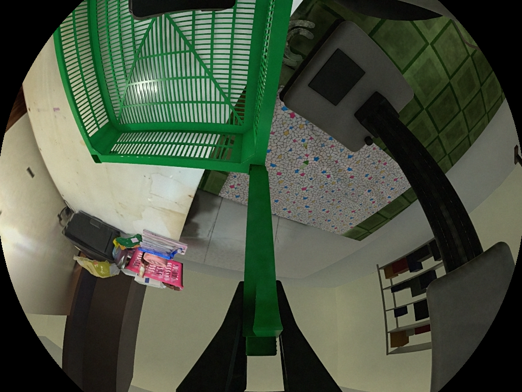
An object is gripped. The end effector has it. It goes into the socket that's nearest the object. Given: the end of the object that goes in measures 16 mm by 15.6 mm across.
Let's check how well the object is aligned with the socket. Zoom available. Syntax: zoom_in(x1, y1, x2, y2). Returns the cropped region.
zoom_in(210, 150, 310, 250)
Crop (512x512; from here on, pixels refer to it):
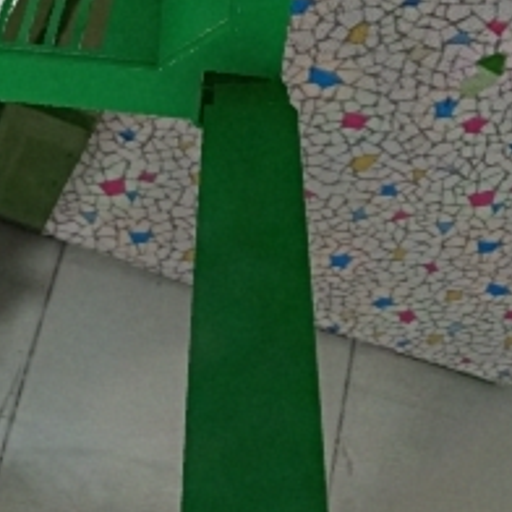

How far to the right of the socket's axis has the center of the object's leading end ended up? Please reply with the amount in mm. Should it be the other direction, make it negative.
3.9

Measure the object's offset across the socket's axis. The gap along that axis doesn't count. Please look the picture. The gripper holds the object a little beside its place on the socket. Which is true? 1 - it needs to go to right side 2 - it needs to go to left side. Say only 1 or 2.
2

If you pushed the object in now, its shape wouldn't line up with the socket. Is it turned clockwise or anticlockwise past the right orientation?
It's turned anticlockwise past it.

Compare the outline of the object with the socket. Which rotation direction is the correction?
Clockwise

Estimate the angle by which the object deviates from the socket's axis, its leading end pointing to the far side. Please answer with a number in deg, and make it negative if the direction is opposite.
9.9

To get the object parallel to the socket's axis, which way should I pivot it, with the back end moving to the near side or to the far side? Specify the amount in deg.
9.9 deg to the far side

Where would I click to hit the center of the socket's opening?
(235, 101)

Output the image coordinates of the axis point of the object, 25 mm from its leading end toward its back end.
(253, 182)

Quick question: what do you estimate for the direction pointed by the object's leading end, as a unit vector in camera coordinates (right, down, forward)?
[-0.01, -0.65, 0.76]

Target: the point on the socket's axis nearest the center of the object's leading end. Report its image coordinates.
(234, 111)

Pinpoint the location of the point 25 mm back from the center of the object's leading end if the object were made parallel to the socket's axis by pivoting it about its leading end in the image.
(245, 197)

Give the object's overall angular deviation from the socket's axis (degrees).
10.2
